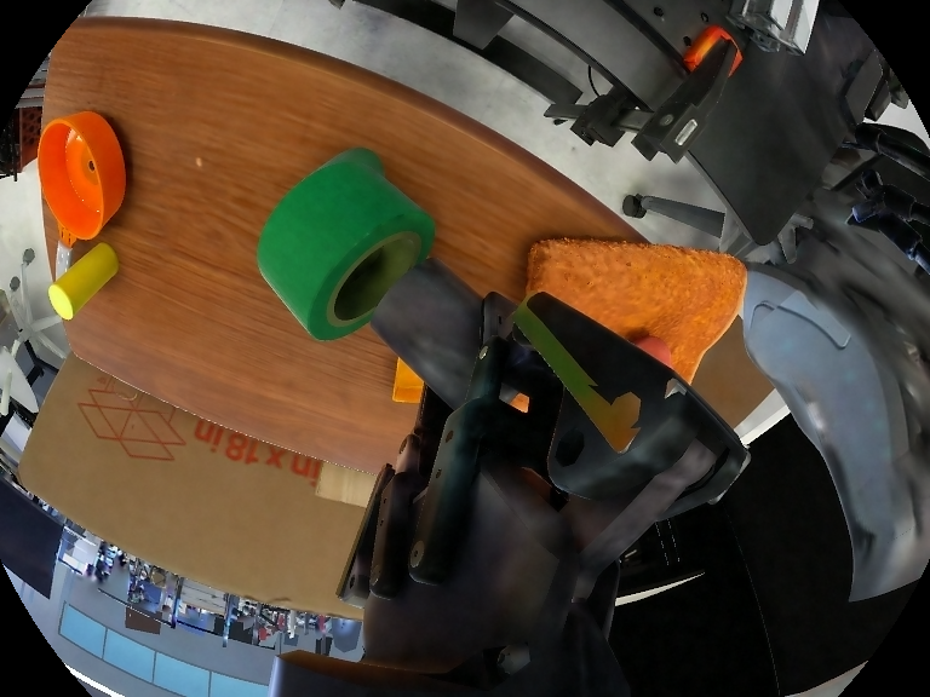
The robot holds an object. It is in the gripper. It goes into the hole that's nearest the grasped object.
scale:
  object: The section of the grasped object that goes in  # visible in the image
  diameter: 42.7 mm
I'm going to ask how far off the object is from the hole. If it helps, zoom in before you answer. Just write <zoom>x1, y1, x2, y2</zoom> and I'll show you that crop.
<zoom>290, 140, 550, 400</zoom>
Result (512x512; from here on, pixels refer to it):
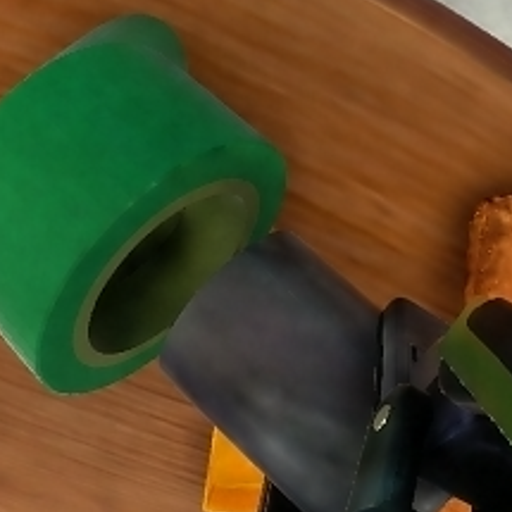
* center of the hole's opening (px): (170, 277)
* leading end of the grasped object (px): (230, 305)
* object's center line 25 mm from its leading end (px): (311, 381)
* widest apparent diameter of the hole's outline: 211 px
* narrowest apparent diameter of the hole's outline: 82 px
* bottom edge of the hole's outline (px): (99, 352)
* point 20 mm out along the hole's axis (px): (230, 337)
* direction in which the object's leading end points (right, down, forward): [-0.73, -0.68, 0.08]
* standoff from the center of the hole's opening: 13.9 mm
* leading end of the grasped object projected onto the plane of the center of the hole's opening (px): (188, 264)
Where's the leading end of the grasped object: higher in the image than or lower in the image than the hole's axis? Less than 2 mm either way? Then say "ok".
higher
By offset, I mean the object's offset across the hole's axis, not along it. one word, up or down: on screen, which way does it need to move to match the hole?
down
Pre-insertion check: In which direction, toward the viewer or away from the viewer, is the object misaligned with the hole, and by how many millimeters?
Away from the viewer, 2.6 mm
